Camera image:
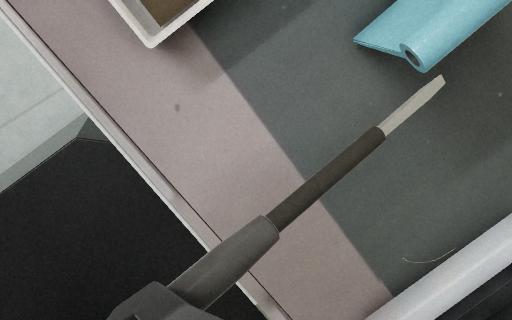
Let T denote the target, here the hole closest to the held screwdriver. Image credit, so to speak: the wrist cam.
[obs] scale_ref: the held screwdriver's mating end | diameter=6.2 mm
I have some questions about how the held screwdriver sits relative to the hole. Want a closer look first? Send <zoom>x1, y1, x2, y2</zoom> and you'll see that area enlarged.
<zoom>342, 40, 512, 210</zoom>
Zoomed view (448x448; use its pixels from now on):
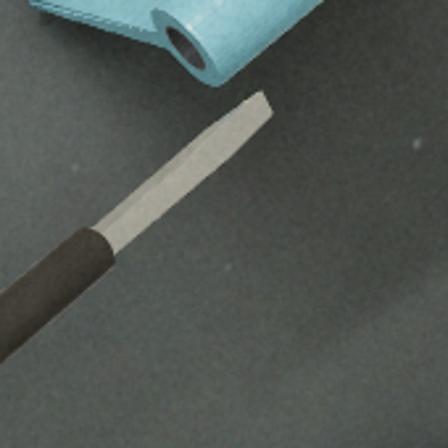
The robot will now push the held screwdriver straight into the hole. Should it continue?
Not yet. Swing the held screwdriver's rear end 17° away from the viewer, pivoting on its leading end. Move the held screwdriver 1.2 cm toward the top of the picture and 1.4 cm away from the viewer. Then slide it straight in.
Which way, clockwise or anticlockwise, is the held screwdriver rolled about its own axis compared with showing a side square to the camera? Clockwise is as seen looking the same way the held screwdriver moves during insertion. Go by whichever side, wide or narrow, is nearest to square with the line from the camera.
clockwise
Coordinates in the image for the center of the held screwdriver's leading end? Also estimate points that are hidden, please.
(266, 102)
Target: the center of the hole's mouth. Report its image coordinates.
(185, 48)
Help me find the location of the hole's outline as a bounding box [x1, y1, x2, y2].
[167, 27, 203, 68]
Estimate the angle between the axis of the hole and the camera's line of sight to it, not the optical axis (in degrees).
75
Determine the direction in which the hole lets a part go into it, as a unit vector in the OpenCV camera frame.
[0.76, -0.64, -0.10]
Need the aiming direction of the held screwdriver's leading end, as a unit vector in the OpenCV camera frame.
[0.76, -0.62, 0.20]
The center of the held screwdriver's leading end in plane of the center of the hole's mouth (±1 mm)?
yes
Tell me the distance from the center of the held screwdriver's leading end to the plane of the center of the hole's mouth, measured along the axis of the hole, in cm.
0.1
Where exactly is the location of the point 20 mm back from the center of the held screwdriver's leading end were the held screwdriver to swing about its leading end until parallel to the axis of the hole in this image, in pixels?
(135, 210)
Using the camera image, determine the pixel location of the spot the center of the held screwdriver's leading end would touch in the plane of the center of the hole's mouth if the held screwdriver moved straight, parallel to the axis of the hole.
(271, 97)
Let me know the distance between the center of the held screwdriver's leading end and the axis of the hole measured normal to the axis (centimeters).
1.8
